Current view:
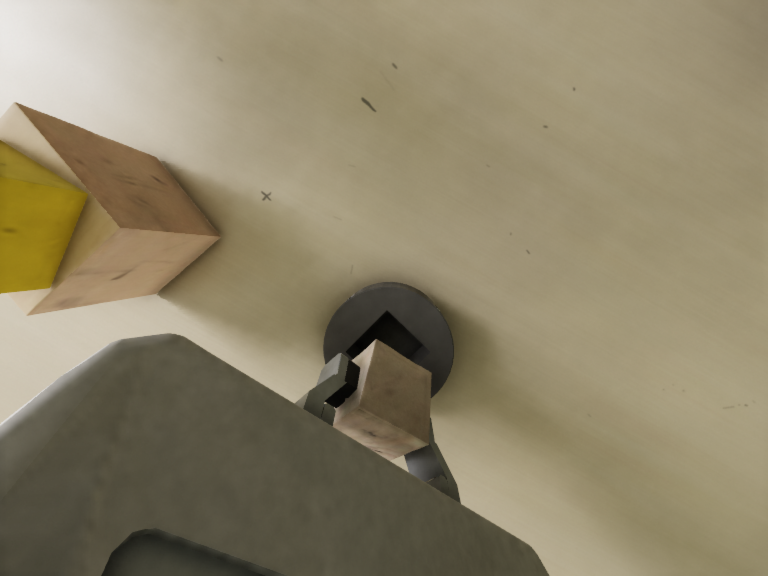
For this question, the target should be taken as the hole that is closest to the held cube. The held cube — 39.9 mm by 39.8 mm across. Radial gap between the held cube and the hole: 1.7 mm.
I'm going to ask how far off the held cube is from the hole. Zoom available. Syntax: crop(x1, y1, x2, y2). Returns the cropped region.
crop(300, 240, 530, 470)
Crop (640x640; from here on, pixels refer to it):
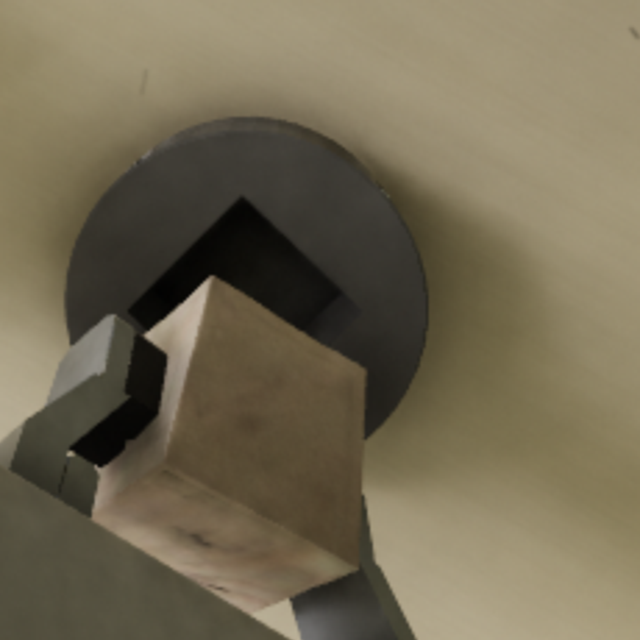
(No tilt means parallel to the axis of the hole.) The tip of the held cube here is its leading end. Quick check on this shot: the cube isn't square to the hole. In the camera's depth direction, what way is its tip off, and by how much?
Toward the camera, 29°
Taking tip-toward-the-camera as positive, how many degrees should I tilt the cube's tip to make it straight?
-29 degrees
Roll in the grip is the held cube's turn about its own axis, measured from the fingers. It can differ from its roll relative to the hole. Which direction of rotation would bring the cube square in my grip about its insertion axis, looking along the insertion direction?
Clockwise
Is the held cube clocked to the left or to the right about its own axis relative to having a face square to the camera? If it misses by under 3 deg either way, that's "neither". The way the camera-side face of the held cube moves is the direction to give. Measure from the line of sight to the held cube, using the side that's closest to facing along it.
right
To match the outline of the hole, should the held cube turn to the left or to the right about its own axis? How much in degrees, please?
right, 5 deg
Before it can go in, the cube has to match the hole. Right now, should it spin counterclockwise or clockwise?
clockwise
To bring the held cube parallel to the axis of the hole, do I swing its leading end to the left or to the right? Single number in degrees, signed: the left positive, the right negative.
4
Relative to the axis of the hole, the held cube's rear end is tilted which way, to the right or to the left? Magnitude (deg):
left, 4 deg
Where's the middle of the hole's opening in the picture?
[243, 311]
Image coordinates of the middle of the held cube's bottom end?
[235, 364]
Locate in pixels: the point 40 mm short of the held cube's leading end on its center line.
[197, 553]
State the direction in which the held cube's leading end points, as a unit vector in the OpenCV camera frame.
[0.17, -0.58, 0.80]
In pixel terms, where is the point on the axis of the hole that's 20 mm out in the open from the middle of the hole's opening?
[239, 343]
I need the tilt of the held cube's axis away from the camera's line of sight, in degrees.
54 deg
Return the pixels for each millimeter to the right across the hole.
3.9
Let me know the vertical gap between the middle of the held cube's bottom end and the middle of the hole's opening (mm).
29.6 mm
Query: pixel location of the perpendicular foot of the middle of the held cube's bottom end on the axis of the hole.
[237, 361]
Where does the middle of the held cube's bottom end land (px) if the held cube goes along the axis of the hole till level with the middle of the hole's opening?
[242, 314]
